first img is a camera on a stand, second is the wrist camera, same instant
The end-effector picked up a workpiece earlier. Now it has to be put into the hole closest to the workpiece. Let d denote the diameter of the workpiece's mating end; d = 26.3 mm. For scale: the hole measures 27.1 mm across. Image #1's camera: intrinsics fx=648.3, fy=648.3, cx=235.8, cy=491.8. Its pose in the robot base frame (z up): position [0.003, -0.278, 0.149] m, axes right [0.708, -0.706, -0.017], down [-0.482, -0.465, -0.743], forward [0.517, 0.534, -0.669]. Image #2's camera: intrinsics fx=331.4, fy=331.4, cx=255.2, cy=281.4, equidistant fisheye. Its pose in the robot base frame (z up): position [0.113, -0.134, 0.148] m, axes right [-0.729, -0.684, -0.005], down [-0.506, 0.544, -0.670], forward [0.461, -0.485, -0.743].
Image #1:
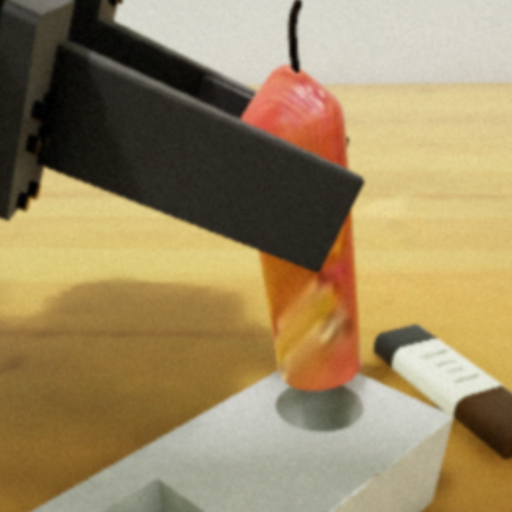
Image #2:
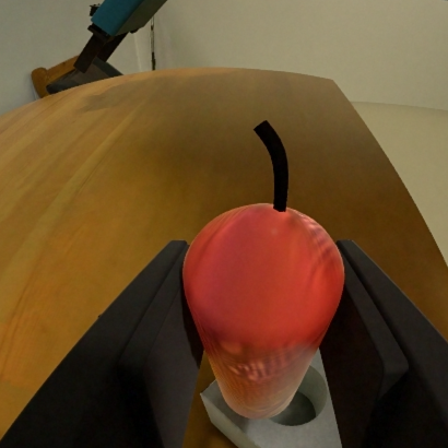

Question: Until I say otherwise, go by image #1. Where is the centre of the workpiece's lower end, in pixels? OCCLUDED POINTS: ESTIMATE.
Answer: (320, 367)

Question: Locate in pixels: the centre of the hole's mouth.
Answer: (319, 405)

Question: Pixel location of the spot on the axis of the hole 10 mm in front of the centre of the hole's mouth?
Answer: (321, 377)

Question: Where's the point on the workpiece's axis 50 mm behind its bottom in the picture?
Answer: (302, 205)

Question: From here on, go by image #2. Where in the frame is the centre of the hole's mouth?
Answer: (290, 391)

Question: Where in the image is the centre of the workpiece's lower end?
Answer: (258, 383)

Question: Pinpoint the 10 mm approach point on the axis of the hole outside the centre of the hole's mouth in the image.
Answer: (293, 379)

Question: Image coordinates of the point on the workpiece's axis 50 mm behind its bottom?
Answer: (259, 321)

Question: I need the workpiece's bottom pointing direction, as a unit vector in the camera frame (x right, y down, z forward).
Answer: [0.00, 0.54, 0.84]

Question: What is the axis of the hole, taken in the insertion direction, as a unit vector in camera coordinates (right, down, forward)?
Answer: [0.01, 0.67, 0.74]

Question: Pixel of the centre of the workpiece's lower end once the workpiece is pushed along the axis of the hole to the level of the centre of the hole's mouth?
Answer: (258, 390)

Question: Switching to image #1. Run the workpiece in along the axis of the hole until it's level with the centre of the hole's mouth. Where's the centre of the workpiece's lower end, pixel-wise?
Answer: (319, 384)

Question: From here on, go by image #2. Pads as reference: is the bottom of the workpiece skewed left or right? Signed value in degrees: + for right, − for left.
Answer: -1

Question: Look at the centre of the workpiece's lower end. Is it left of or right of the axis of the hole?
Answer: Left

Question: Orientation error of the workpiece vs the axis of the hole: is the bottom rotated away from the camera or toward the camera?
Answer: Away

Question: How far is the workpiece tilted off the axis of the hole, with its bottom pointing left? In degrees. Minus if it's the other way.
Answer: 1

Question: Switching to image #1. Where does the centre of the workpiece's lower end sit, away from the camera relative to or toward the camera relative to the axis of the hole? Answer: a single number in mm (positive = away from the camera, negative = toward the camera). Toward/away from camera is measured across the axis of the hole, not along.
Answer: 11.9

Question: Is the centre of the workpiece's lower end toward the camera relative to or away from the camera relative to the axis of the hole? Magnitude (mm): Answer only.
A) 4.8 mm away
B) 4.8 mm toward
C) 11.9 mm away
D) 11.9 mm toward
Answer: C
